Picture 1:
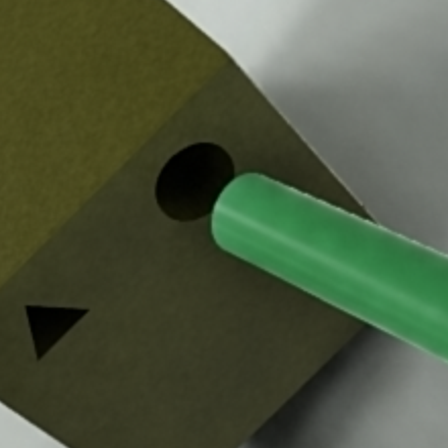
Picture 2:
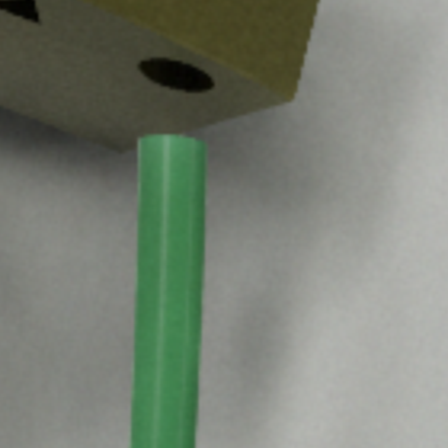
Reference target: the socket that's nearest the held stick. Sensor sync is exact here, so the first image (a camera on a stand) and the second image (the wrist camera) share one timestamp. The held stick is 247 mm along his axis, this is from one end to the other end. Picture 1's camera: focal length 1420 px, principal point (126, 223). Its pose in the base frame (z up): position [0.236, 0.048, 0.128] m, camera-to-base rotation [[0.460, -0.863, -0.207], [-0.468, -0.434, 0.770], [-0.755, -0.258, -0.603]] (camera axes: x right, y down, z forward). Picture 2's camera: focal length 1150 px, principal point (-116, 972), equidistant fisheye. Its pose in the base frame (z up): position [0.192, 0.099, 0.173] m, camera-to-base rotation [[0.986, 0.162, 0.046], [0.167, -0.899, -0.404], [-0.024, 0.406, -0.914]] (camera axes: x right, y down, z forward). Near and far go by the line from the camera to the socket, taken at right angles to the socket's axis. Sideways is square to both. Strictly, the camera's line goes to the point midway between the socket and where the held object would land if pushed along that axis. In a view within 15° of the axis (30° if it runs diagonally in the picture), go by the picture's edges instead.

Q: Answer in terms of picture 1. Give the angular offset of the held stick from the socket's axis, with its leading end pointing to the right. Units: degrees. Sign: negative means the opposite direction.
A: -14

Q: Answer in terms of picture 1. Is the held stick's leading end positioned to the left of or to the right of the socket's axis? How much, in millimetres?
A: Right, 1.3 mm

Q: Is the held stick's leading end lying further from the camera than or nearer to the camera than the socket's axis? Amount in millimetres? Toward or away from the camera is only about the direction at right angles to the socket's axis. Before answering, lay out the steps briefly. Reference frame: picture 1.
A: Picture 1: leading end at (243, 212), socket at (195, 182)
Picture 2: leading end at (173, 142), socket at (176, 75)
Let g be the gap along the axis, d the offset away from picture 1's camera, and s the offset to the right in picture 1
s ≈ 1.3 mm
In picture 1 it looks 5.3 mm out along the axis: 0.67 g + 0.74 d - 0.01 s = 5.3
In picture 2 it looks 8.3 mm out along the axis: 0.92 g + 0.36 d + 0.17 s = 8.3
Solving: g = 9.2 mm, d = -1.2 mm
Answer: Nearer, 1.2 mm

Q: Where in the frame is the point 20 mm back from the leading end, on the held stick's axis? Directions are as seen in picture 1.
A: (398, 286)

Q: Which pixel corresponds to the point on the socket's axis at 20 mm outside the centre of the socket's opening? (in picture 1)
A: (298, 288)

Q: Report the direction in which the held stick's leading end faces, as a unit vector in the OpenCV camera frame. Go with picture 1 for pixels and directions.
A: [-0.60, -0.32, 0.73]

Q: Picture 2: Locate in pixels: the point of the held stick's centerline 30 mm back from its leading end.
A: (164, 382)

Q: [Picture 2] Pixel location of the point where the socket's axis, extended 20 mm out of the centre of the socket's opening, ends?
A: (137, 218)

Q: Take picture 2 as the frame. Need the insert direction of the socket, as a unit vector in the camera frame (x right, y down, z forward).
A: [0.25, -0.88, -0.40]

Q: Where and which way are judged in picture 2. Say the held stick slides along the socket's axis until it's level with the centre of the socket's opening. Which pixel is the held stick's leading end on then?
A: (190, 78)

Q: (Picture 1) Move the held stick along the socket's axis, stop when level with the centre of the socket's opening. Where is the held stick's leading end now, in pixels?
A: (198, 167)

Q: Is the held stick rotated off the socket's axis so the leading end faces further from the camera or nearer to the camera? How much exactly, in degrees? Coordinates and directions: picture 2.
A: Nearer, 7°

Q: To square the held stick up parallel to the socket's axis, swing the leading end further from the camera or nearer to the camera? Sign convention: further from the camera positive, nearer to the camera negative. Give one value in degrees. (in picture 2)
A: 7
